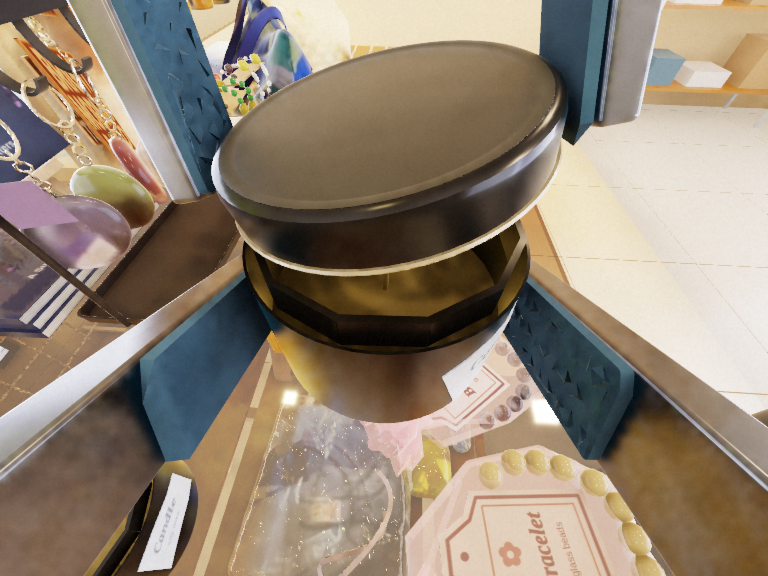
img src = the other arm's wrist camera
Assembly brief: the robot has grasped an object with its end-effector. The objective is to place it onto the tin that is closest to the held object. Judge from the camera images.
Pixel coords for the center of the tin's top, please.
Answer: (386, 212)
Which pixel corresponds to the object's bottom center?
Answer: (384, 155)
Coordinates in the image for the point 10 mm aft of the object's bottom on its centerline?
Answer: (373, 106)
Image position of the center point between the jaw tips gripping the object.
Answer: (382, 156)
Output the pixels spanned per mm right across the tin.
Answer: 4.6
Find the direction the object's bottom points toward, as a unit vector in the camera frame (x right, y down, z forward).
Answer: [0.20, 0.60, 0.77]
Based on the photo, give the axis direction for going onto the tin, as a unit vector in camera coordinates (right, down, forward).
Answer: [-0.01, 0.64, 0.77]
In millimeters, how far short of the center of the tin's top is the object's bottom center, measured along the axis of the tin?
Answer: 8.6 mm
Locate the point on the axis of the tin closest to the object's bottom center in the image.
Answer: (387, 176)
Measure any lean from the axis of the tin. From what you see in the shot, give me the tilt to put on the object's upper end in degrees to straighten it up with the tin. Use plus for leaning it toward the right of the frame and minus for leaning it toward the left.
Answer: 12.3°
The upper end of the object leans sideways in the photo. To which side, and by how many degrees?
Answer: Left, 12.3°
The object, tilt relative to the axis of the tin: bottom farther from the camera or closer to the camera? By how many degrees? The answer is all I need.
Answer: 1.8° farther
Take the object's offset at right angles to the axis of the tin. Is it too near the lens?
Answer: No
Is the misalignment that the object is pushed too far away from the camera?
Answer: Yes
